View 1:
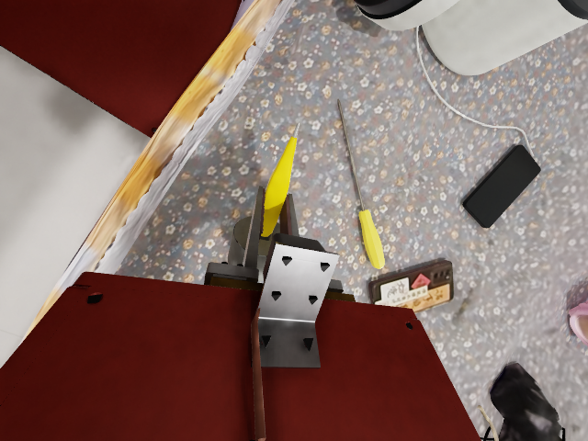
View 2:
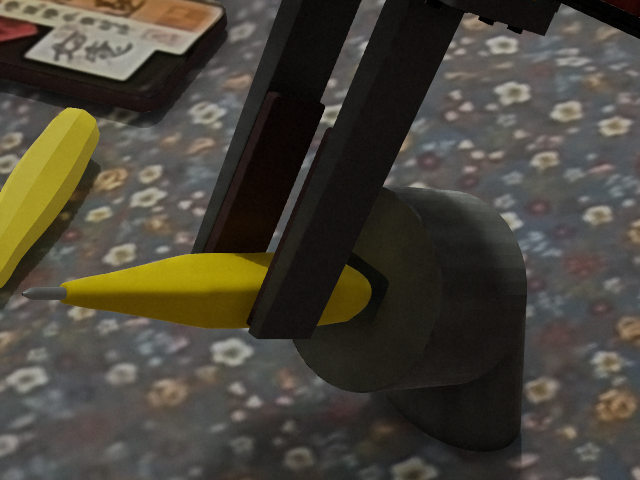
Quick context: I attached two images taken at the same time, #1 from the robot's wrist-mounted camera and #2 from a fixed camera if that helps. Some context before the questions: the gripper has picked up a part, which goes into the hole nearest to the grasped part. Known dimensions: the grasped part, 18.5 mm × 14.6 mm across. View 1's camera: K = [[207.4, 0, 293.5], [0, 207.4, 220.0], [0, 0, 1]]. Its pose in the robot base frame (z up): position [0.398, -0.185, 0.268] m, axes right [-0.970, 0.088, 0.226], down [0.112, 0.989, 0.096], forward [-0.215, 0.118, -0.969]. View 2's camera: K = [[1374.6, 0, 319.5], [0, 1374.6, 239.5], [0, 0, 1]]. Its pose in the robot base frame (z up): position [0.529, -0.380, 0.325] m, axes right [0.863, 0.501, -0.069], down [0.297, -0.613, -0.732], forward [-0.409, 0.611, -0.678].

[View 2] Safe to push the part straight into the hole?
Yes. It's lined up and straight, so slide it straight in.
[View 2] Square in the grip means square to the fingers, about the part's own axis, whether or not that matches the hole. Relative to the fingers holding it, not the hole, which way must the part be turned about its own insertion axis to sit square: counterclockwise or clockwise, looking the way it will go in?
Counterclockwise
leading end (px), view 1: [262, 233]
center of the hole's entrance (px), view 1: [262, 234]
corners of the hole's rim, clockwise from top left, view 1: [253, 226], [272, 231], [271, 241], [252, 237]
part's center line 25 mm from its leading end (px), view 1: [268, 214]
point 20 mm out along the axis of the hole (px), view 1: [267, 219]
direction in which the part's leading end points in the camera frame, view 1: [-0.32, 0.75, 0.58]
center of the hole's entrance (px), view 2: [356, 287]
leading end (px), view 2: [353, 288]
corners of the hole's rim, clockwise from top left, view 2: [344, 245], [391, 281], [368, 330], [322, 294]
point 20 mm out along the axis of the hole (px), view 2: [308, 287]
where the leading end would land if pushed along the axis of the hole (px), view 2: [356, 288]
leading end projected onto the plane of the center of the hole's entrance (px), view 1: [262, 233]
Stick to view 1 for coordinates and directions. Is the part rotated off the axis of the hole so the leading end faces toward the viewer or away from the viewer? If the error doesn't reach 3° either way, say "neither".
neither
